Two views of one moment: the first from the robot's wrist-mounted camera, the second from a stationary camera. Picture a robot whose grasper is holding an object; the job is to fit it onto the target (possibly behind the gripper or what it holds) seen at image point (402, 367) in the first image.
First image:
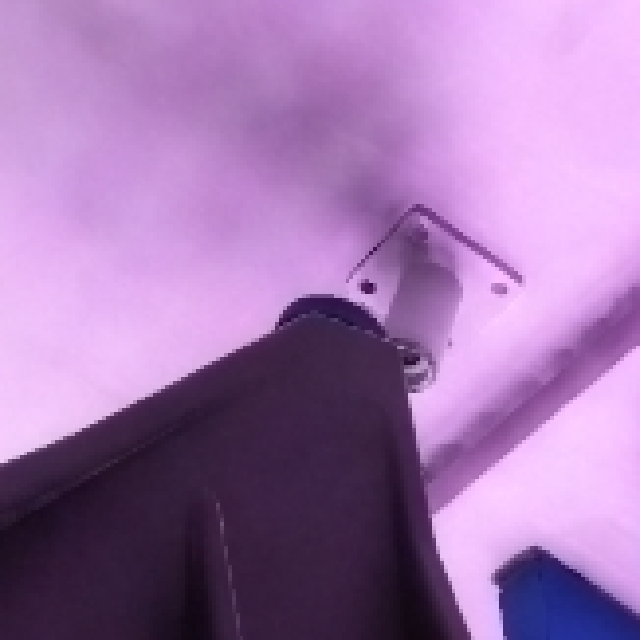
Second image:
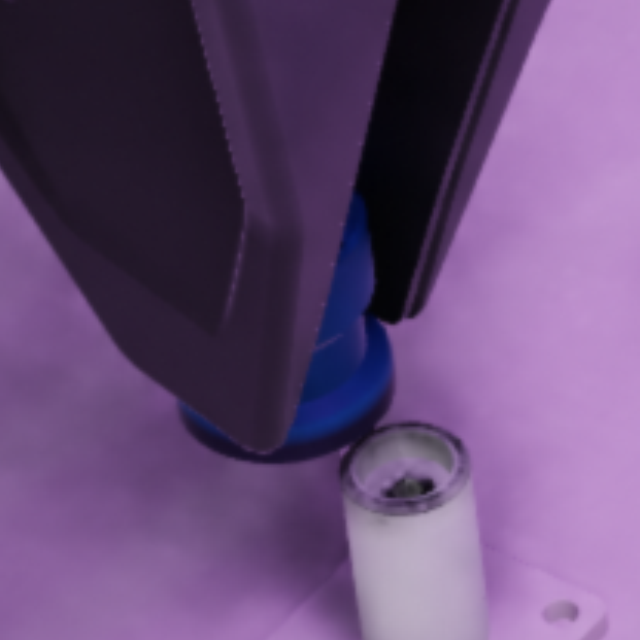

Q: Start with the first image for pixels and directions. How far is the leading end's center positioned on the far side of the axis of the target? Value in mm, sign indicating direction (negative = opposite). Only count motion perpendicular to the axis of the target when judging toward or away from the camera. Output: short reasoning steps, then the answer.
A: The first image: leading end at (335, 341), target at (402, 367)
The second image: leading end at (286, 394), target at (404, 464)
Let g be the gap along the axis, d the offset away from the first image's camera, and s the offset to the right in the first image
s ≈ -8.5 mm
In the first image it looks 0.0 mm out along the axis: 0.71 g + 0.71 d + 0.03 s = 0.0
In the second image it looks 5.3 mm out along the axis: 0.73 g - 0.62 d - 0.3 s = 5.3
Solving: g = 2.2 mm, d = -1.8 mm
Final answer: -1.8

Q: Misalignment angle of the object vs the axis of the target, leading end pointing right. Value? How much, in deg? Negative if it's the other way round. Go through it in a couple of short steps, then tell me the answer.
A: Leading end at (335, 341)
10 mm back along its center line: (308, 398)
If it were straight, that would be at (309, 400)
The difference has a component of 0.9 px left
At about 9.0 px/mm, that's 0.9 / 9.0 = 0.1 mm
Its back end leans asin(0.1 / 10) = 1° that way, so its leading end points right
Final answer: 1
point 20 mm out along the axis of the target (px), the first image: (356, 493)
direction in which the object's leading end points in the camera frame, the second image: [0.14, 0.76, 0.63]
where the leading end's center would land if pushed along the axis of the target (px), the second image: (290, 420)
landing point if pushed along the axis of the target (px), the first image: (340, 328)
